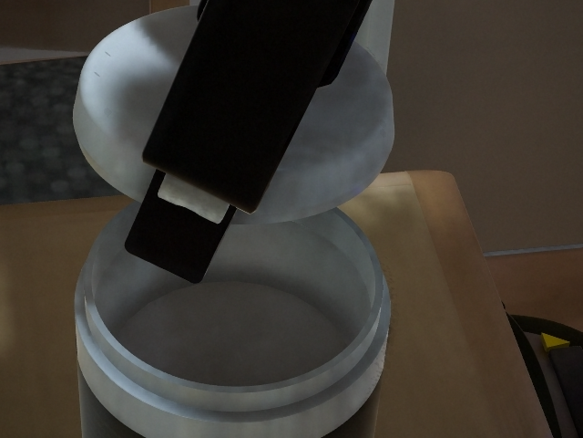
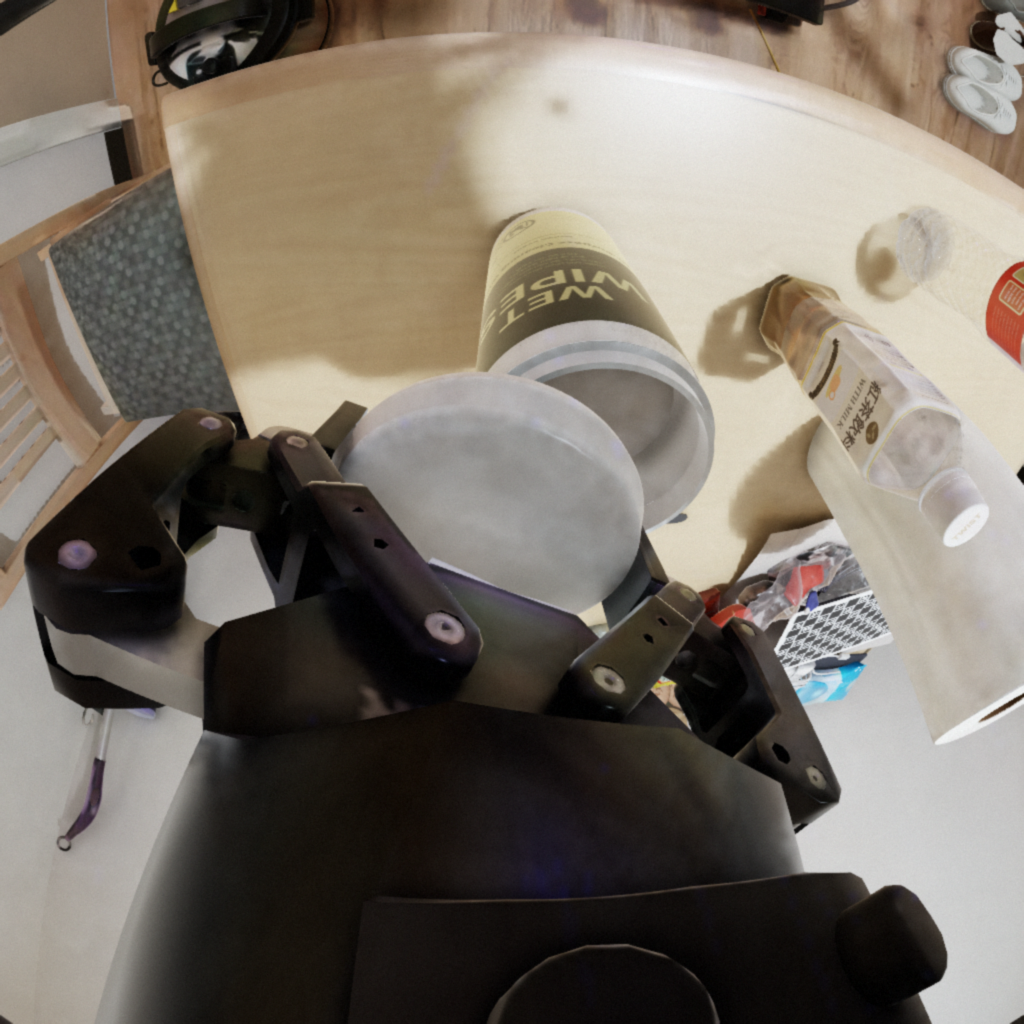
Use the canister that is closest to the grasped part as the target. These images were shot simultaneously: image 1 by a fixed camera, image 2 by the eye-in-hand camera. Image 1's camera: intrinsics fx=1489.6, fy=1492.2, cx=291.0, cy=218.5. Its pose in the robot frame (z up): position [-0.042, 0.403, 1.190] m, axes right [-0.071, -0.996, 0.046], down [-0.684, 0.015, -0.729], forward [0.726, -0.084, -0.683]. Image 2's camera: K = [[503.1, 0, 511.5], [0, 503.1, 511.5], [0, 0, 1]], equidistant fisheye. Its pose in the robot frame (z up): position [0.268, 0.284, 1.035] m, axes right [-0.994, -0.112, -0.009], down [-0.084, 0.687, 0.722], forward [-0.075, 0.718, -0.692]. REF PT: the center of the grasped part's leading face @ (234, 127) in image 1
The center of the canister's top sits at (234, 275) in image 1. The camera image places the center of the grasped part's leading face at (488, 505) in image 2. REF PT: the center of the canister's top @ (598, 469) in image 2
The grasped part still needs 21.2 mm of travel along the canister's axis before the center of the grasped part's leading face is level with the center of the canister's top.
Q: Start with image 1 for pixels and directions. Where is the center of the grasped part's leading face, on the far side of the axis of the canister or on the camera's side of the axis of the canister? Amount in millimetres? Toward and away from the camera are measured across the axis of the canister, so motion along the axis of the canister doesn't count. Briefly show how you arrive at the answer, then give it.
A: Image 1: leading end at (234, 127), canister at (234, 275)
Image 2: leading end at (488, 505), canister at (598, 469)
Let g be the gap along the axis, d the offset away from image 1's camera, and s the offset to the right in image 1
s ≈ -1.0 mm
In image 1 it looks 39.2 mm out along the axis: 0.7 g + 0.71 d = 39.2
In image 2 it looks 4.5 mm out along the axis: 0.67 g - 0.3 d - 0.68 s = 4.5
Solving: g = 21.1 mm, d = 34.4 mm
Answer: far side, 34.4 mm

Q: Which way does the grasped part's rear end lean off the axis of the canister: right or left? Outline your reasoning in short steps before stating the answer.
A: Leading end at (234, 127)
10 mm back along its center line: (236, 95)
If it were straight, that would be at (235, 97)
The difference has a component of 1.3 px right
At about 3.82 px/mm, that's 1.3 / 3.82 = 0.3 mm
Its rear end leans asin(0.3 / 10) = 2° that way, so its leading end points left
Answer: right

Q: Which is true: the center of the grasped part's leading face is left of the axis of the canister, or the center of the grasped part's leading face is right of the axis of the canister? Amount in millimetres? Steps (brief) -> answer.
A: Leading end at (234, 127), canister at (234, 275)
Gap along the axis ≈ 21.2 mm
Pushed straight on, it lands at (232, 186)
Its miss has a component of 3.8 px left
Scale that way ≈ 3.74 px/mm
Offset = 3.8 / 3.74 = 1.0 mm
Answer: left, 1.0 mm

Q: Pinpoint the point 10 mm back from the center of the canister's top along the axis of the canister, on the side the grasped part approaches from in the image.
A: (234, 247)

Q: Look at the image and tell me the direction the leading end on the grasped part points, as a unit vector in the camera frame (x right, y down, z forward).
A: [-0.08, 0.79, 0.61]

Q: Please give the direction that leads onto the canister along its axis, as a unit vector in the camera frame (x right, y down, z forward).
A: [-0.05, 0.73, 0.68]

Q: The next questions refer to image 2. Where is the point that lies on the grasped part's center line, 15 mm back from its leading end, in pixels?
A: (481, 544)

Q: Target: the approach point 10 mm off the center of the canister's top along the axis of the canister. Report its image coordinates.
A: (601, 491)

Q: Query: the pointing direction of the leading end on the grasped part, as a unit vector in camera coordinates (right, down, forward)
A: [0.10, -0.68, 0.72]

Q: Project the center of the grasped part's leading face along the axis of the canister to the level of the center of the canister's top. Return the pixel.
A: (491, 456)
